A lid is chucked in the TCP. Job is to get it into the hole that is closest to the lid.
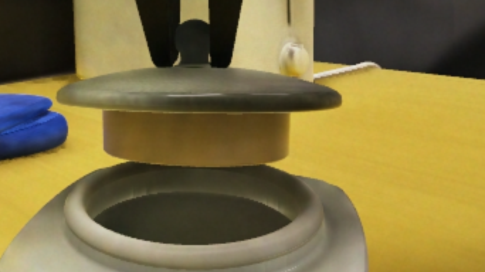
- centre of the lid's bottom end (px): (194, 152)
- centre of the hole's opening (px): (189, 192)
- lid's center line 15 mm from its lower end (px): (194, 77)
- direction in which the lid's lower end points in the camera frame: [-0.01, 1.00, -0.04]
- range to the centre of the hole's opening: 11.3 cm
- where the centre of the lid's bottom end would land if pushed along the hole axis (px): (194, 180)
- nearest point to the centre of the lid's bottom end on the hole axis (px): (188, 162)
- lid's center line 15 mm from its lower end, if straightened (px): (192, 78)
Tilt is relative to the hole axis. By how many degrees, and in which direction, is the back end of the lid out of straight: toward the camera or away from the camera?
10.1°, away from the camera
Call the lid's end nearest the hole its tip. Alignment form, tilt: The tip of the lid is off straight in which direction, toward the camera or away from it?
The tip is off straight by 10.1° toward the camera.
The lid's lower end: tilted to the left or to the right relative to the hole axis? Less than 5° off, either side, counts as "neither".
neither
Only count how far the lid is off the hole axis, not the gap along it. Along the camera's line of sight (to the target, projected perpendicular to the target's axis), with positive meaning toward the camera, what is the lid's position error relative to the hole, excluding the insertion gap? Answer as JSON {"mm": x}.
{"mm": -6.5}
